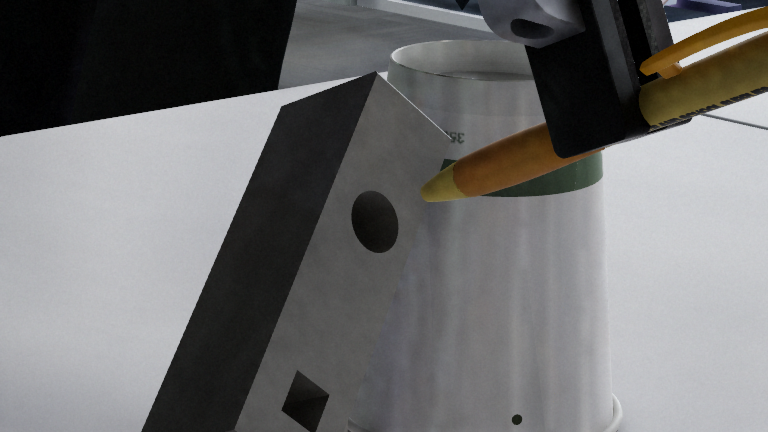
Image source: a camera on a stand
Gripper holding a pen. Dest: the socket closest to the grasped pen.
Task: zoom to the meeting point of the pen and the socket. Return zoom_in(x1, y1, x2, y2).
zoom_in(320, 50, 620, 350)
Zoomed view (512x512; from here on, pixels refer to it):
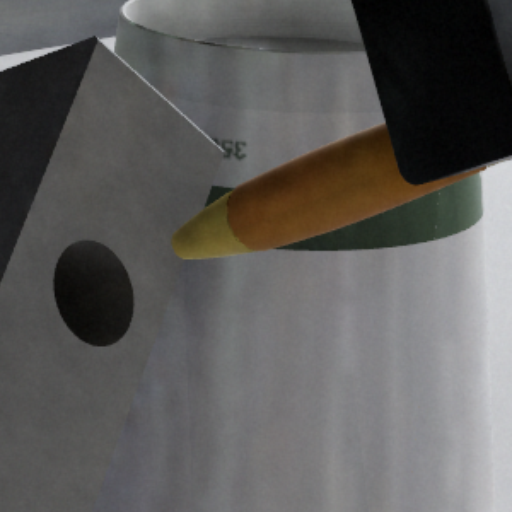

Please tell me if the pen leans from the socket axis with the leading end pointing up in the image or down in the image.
down

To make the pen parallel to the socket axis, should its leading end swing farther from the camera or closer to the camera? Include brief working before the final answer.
Leading end at (182, 244)
30 mm back along its center line: (324, 189)
If it were straight, that would be at (345, 196)
The difference has a component of 16.5 px closer to the camera
At about 5.15 px/mm, that's 16.5 / 5.15 = 3.2 mm
Its back end leans asin(3.2 / 30) = 6° that way, so its leading end points farther from the camera
=> closer

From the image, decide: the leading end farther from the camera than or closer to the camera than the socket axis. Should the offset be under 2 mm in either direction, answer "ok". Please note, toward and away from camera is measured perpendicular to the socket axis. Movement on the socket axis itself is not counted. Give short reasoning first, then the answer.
Leading end at (182, 244), socket at (94, 293)
Gap along the axis ≈ 19.0 mm
Pushed straight in, it lands at (87, 273)
Its miss has a component of 0.5 px closer to the camera
Scale that way ≈ 5.14 px/mm
Offset = 0.5 / 5.14 = 0.1 mm
=> ok
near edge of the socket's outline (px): (56, 304)
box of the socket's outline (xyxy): [53, 239, 133, 346]
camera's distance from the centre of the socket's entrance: 46.4 cm
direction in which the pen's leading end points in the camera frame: [-0.59, 0.22, 0.78]
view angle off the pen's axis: 40°
